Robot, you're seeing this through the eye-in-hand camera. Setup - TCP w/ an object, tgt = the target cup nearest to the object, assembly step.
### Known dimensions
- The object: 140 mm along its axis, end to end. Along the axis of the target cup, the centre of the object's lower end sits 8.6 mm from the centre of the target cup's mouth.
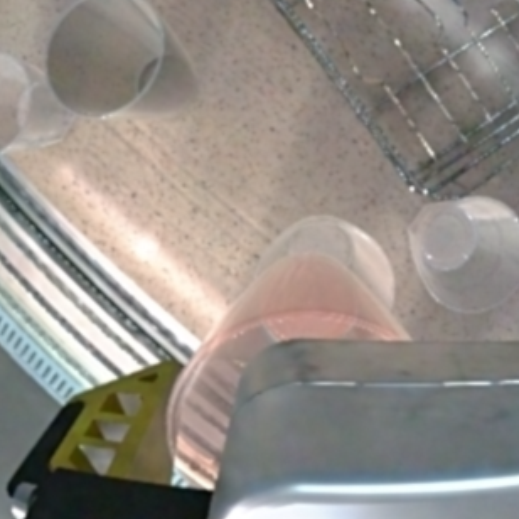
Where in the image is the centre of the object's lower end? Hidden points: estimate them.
(307, 302)

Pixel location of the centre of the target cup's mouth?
(324, 291)

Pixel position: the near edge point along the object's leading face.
(307, 250)

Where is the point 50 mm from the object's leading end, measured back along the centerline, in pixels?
(307, 334)

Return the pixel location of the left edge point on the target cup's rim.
(256, 292)

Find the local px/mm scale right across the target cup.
1.7

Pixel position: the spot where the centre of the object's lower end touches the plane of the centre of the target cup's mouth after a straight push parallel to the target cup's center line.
(308, 297)

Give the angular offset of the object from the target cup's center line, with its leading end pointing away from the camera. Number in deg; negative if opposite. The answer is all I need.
-1

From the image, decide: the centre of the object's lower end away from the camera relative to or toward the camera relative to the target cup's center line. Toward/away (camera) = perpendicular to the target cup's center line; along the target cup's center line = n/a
away

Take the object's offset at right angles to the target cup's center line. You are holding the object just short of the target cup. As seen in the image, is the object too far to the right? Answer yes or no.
No
